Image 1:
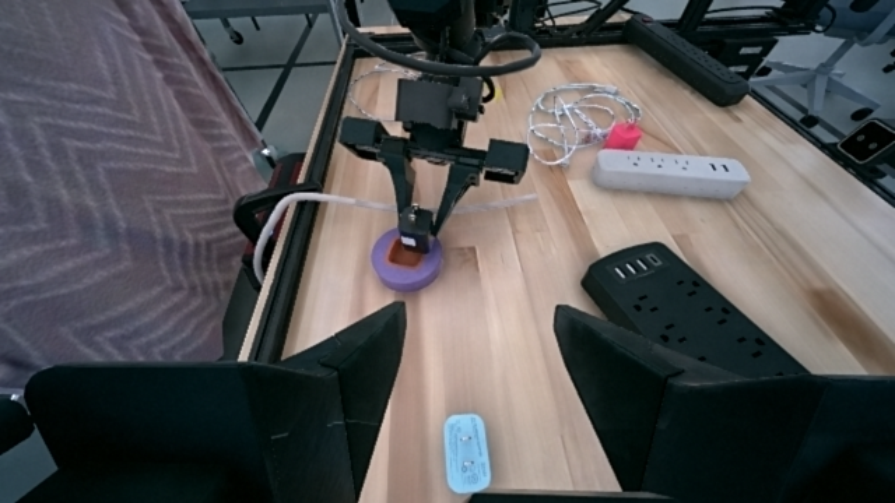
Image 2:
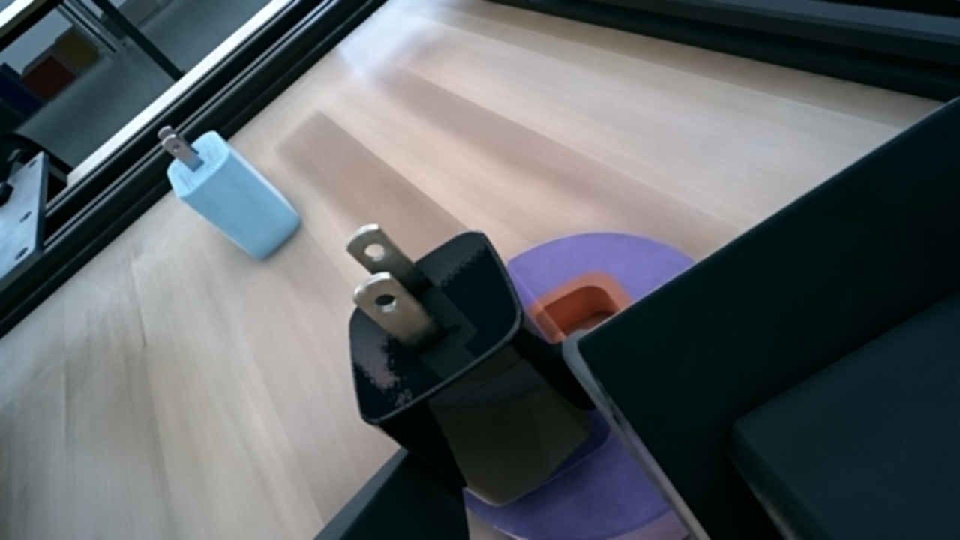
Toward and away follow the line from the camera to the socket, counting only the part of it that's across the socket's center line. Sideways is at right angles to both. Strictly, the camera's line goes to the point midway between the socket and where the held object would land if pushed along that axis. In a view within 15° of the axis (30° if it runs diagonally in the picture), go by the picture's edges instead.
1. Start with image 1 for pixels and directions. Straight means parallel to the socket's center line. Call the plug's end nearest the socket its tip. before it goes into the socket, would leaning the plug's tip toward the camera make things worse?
no
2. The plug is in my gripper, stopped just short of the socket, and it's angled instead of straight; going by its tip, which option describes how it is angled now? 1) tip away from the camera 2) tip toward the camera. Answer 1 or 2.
1
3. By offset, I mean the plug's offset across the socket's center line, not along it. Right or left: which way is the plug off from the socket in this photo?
It's off to the right.
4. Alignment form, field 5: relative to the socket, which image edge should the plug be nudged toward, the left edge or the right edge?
Left edge
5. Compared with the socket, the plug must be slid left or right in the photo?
Left
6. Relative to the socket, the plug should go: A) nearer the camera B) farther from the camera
A
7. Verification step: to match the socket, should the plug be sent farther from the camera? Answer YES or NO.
NO
